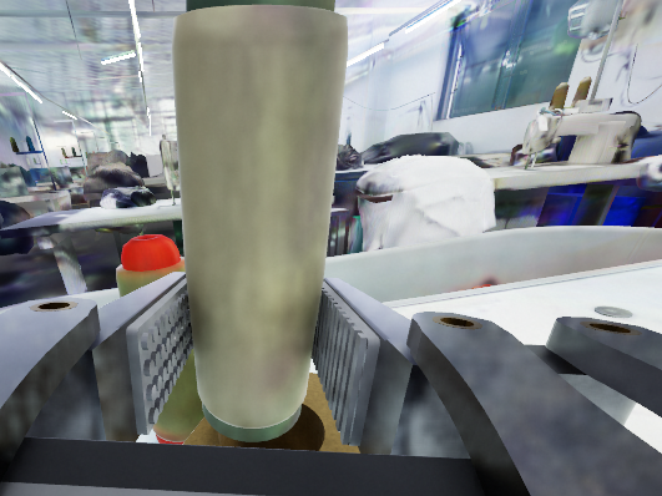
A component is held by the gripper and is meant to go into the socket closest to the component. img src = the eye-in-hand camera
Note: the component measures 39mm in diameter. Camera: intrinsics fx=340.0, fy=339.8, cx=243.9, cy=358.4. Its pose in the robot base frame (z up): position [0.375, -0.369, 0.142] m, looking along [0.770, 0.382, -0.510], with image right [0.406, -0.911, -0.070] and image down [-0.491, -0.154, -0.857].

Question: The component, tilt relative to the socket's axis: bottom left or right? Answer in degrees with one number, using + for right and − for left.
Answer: -4
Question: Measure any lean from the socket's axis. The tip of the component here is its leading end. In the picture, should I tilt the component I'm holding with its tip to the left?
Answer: No
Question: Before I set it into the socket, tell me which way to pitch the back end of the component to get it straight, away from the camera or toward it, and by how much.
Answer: Away from the camera by 10°
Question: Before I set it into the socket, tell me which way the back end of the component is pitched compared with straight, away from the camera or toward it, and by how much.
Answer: Toward the camera by 10°
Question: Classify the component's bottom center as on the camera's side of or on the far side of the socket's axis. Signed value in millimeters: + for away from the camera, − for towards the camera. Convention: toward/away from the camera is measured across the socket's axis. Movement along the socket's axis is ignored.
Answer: 3.3
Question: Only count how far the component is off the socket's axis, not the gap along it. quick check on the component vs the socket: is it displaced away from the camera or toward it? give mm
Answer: away from the camera, 3.3 mm
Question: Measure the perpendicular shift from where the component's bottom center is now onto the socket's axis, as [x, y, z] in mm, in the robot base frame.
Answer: [-0.3, -7.5, 0.0]
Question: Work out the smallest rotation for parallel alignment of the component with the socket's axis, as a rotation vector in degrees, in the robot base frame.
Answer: [-8, 7, 0]
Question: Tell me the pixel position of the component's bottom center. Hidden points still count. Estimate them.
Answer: (251, 401)
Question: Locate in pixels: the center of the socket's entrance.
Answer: (270, 428)
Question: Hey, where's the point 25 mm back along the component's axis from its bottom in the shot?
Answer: (252, 349)
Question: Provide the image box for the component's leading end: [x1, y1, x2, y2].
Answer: [202, 368, 301, 442]
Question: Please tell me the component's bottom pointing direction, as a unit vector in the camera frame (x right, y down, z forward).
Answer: [0.00, 0.76, 0.65]
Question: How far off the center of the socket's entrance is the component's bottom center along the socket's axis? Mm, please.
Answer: 11.4 mm
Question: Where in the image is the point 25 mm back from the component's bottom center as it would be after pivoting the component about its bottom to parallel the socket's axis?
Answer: (247, 342)
